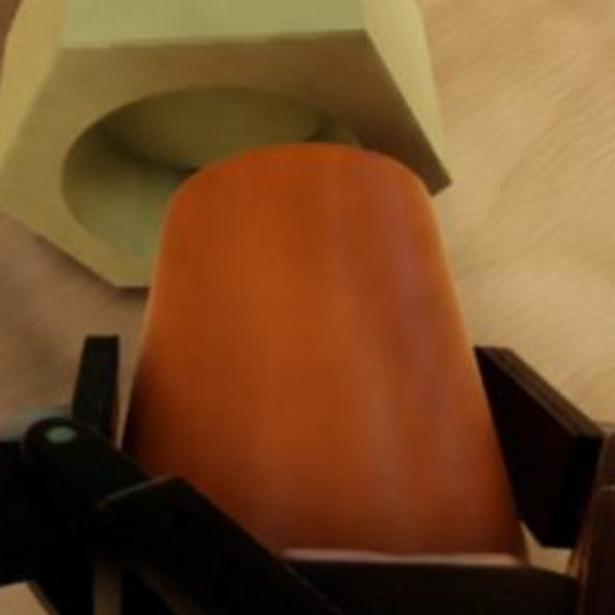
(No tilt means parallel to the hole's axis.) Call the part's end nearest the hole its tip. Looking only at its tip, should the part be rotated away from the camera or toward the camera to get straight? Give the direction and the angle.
Away from the camera, 5°
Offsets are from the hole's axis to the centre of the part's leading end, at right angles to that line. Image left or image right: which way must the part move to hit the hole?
Image left
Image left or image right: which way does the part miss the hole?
Image right
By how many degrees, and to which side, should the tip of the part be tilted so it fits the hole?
2° to the left
